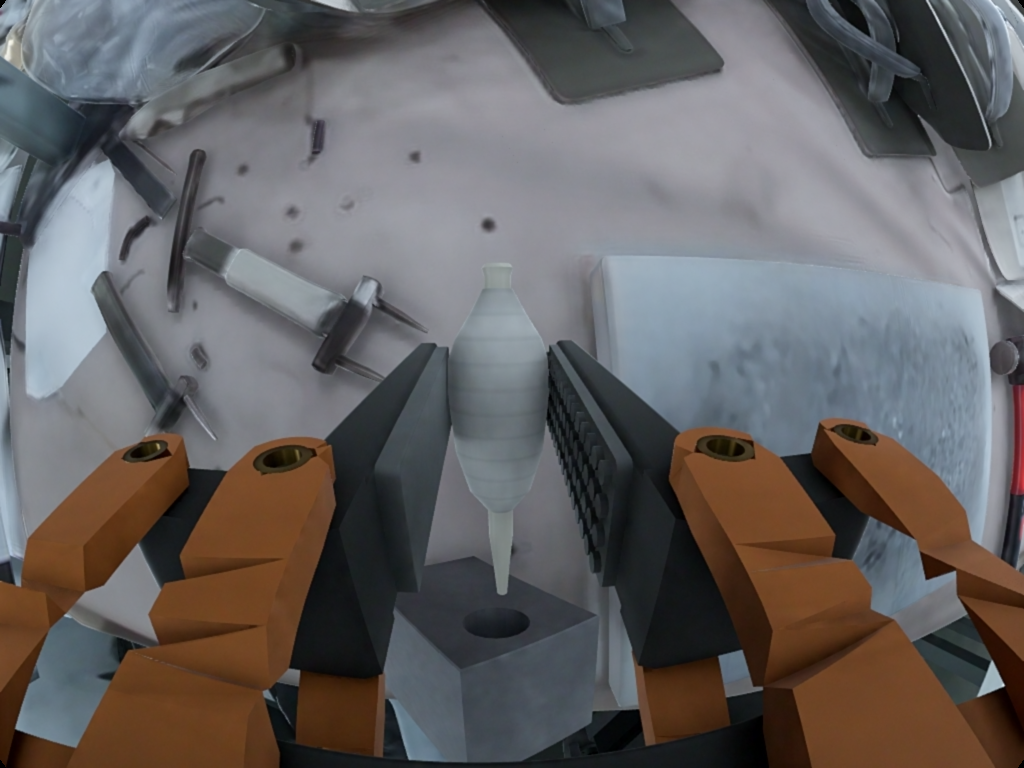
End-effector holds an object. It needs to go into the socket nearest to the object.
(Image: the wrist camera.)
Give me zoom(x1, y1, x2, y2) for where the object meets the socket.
zoom(270, 370, 650, 750)
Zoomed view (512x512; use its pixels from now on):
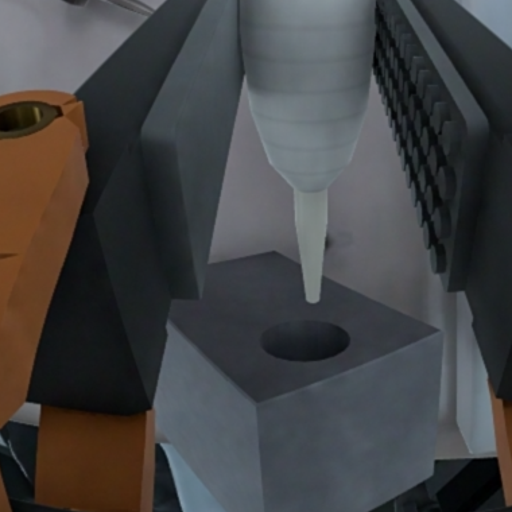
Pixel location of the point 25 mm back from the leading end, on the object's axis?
(310, 198)
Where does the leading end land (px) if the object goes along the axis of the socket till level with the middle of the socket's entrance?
(313, 339)
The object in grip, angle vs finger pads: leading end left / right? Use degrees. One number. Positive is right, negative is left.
0
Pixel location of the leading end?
(312, 299)
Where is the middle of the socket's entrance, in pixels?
(304, 339)
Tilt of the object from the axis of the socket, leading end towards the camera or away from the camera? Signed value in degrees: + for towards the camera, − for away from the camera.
-12
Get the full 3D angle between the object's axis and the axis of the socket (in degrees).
12
